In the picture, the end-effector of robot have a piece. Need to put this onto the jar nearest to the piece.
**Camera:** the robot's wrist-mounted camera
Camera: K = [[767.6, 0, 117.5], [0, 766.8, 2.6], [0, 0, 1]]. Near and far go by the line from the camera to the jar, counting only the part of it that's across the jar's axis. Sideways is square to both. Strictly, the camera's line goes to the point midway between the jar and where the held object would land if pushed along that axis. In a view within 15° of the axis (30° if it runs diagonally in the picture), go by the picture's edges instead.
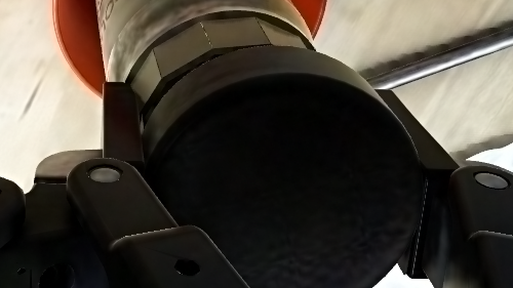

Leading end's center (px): [265, 164]
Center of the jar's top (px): [237, 135]
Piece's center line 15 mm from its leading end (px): [282, 208]
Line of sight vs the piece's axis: 31°
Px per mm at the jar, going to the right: 5.0
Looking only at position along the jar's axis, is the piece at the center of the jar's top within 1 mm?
No
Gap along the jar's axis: 10.6 mm
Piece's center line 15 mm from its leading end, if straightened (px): [289, 220]
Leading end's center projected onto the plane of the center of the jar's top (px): [250, 131]
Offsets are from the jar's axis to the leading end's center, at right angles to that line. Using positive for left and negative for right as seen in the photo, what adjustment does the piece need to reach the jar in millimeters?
+2.7 mm
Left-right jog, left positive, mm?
2.7 mm
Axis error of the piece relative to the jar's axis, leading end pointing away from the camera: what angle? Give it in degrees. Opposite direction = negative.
11
